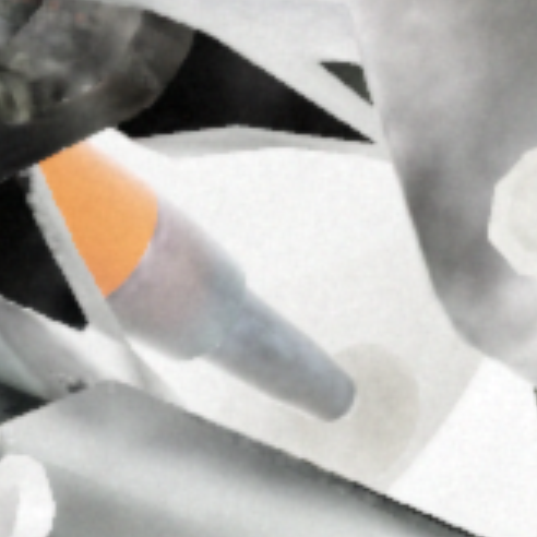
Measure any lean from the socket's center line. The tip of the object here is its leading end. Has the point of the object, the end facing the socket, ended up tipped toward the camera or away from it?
Toward the camera

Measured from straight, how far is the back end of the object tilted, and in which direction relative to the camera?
11°, away from the camera

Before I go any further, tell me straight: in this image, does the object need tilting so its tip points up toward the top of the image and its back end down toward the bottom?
Yes

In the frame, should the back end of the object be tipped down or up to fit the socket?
down
